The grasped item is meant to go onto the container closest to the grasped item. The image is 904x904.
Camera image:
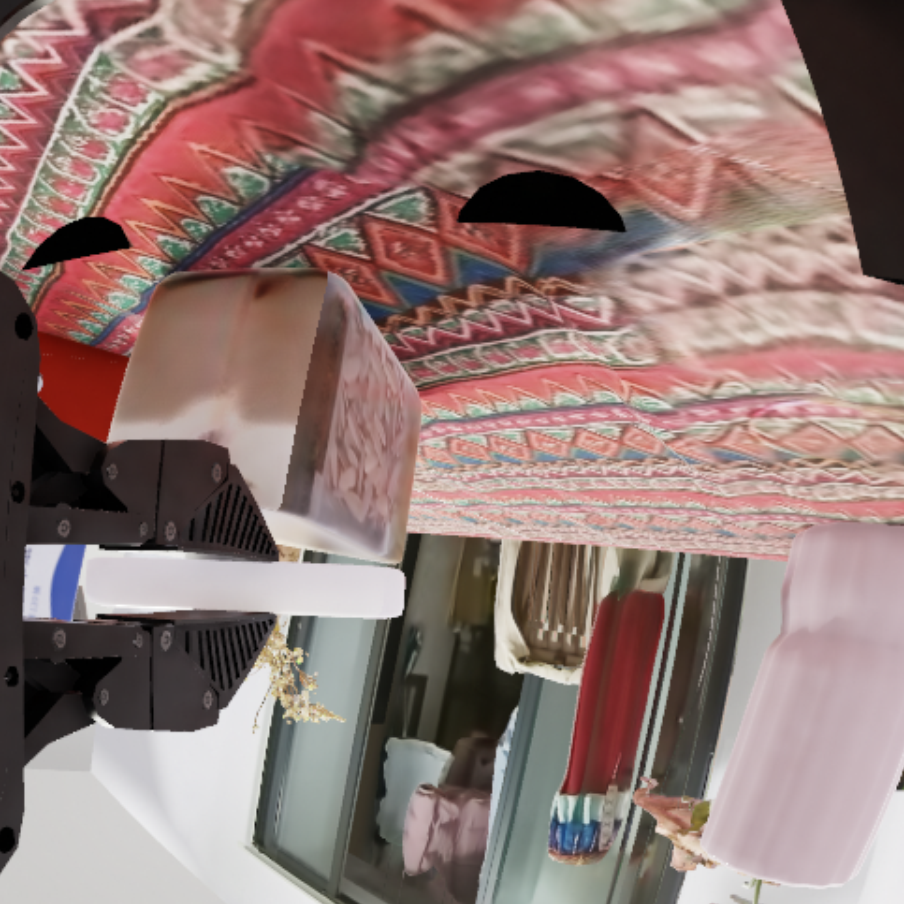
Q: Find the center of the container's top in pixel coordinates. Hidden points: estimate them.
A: (265, 528)

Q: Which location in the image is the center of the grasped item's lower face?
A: (256, 569)

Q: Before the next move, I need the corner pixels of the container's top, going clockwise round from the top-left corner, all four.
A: (87, 480), (290, 508), (405, 567), (252, 540)

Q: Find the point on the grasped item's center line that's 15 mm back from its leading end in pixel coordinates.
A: (255, 602)

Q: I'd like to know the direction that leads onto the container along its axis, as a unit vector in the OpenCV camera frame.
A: [0.19, -0.98, 0.07]

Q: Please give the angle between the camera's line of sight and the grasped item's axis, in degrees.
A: 87 deg

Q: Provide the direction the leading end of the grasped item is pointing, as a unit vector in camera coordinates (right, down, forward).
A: [0.03, -1.00, 0.03]

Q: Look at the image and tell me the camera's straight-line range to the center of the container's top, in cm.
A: 31.6 cm

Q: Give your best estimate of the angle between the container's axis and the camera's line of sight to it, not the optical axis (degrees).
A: 85 deg

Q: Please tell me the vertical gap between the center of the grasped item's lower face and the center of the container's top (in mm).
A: 20.7 mm

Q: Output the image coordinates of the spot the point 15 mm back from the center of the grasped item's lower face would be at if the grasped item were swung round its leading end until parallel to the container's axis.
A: (249, 601)

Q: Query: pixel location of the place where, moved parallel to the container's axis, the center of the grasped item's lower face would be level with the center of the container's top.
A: (265, 525)

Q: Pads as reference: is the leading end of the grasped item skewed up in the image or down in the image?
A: up

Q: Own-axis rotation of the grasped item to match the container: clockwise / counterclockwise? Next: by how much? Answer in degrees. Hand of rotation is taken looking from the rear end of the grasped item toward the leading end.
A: counterclockwise, 17 deg

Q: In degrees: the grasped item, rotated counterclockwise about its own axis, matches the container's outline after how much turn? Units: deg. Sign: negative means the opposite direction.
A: +17

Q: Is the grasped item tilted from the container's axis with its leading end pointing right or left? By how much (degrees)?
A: left, 10 deg

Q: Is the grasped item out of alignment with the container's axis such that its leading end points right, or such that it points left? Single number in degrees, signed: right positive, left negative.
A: -10

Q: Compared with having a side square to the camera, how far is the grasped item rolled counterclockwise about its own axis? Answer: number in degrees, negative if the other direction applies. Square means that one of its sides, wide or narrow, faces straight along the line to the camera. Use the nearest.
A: +12

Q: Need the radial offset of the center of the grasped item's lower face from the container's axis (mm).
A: 17.9 mm
